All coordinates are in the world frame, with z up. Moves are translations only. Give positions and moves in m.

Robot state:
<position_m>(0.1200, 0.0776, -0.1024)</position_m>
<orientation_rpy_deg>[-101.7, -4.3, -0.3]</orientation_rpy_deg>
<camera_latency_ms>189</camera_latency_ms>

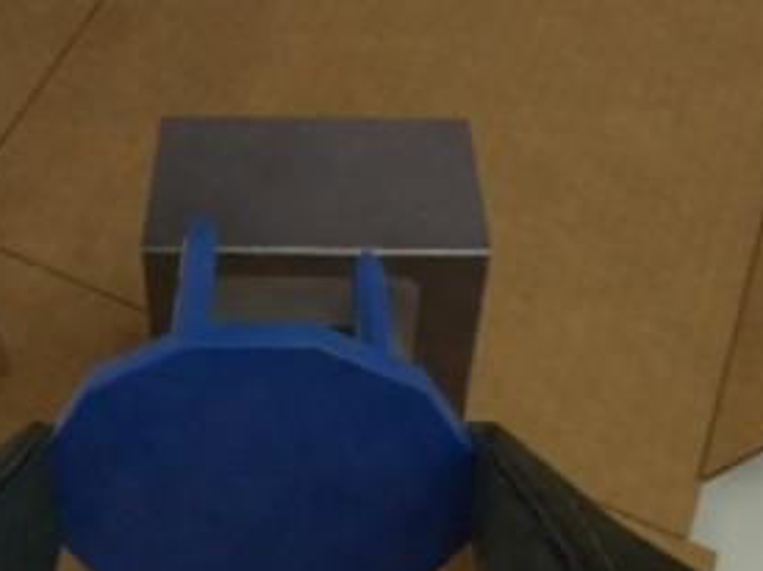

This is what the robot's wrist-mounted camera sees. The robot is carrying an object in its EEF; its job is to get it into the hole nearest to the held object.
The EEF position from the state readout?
(0.1200, 0.0776, -0.1024)

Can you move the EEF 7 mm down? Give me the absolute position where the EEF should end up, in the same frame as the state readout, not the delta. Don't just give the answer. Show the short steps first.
Now at (0.1200, 0.0776, -0.1024)
Move by (0.0000, 0.0000, -0.0070)
x: 0.1200 + 0.0000 = 0.1200
y: 0.0776 + 0.0000 = 0.0776
z: -0.1024 - 0.0070 = -0.1094
=> (0.1200, 0.0776, -0.1094)
